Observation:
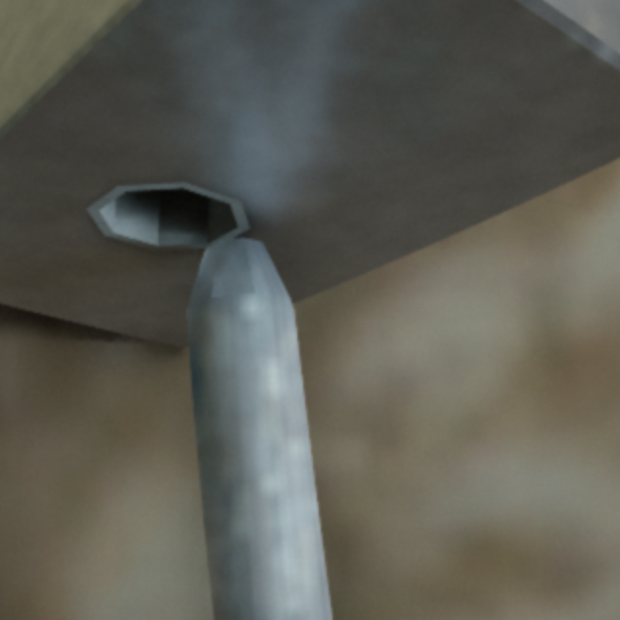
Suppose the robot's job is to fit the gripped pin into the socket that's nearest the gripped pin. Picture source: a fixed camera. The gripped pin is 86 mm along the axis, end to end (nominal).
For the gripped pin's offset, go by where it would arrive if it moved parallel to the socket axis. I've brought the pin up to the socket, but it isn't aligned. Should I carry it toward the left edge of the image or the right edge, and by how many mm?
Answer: The left edge, 6.0 mm

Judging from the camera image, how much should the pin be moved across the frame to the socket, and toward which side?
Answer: 6.0 mm toward the left

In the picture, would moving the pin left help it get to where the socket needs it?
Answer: Yes

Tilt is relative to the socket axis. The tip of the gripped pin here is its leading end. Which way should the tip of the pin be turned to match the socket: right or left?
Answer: Right

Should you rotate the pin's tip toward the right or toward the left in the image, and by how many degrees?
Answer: Toward the right, 5°

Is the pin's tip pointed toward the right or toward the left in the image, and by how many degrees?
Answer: Toward the left, 5°

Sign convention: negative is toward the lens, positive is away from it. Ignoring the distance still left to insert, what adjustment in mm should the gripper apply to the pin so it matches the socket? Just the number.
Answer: -1.6

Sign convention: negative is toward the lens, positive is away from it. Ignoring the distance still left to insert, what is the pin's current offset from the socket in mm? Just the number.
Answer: 1.6

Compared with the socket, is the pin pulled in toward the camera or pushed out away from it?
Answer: Pushed out
